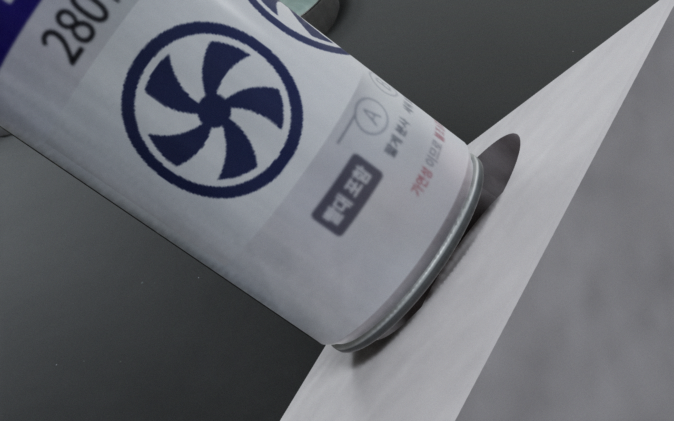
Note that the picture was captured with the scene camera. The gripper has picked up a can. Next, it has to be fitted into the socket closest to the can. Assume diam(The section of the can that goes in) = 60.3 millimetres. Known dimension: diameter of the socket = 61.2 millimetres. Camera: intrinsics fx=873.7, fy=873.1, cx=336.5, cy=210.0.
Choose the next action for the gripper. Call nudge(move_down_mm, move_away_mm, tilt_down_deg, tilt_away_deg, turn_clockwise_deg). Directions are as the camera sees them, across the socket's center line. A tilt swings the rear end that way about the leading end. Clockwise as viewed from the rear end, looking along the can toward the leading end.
nudge(-8.6, -0.3, 1, 6, 0)

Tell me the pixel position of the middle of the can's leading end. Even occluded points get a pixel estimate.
[406, 253]

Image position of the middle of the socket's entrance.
[441, 235]

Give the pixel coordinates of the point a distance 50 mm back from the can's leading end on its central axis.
[241, 134]

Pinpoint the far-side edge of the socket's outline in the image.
[421, 224]

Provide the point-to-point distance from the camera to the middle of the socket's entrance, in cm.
21.7 cm

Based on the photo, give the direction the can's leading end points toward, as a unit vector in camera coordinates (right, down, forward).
[0.80, 0.57, 0.20]

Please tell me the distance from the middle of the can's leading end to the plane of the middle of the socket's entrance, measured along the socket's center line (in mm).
4.5 mm

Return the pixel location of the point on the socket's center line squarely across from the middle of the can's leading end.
[426, 225]

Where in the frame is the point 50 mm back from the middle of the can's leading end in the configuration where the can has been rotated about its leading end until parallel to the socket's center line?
[238, 136]

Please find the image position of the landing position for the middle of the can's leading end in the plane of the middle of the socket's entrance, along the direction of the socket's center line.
[421, 263]

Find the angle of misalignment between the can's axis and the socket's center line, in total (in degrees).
6°
